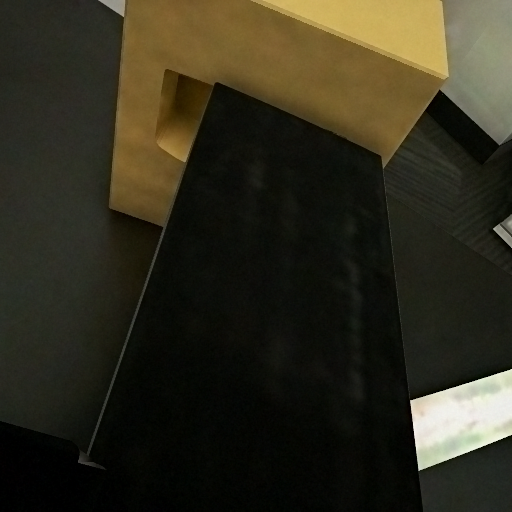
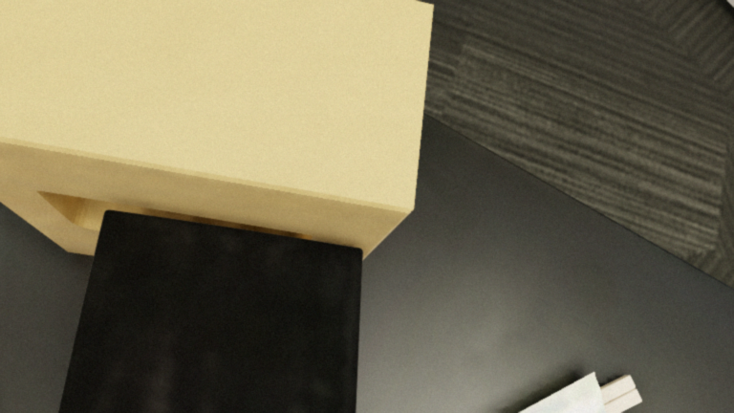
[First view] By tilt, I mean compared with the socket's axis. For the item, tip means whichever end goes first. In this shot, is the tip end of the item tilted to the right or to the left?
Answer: It's tilted to the left.
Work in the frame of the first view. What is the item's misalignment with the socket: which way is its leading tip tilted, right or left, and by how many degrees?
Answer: Left, 4 degrees
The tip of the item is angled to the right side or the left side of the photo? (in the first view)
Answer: It is angled to the left side.
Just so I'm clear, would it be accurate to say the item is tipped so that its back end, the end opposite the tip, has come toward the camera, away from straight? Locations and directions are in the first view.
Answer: Yes
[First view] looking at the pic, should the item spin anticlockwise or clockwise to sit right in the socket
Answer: anticlockwise
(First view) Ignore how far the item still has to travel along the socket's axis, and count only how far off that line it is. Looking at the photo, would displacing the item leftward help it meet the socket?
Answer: Yes
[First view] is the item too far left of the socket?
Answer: no
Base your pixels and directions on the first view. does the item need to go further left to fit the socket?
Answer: yes
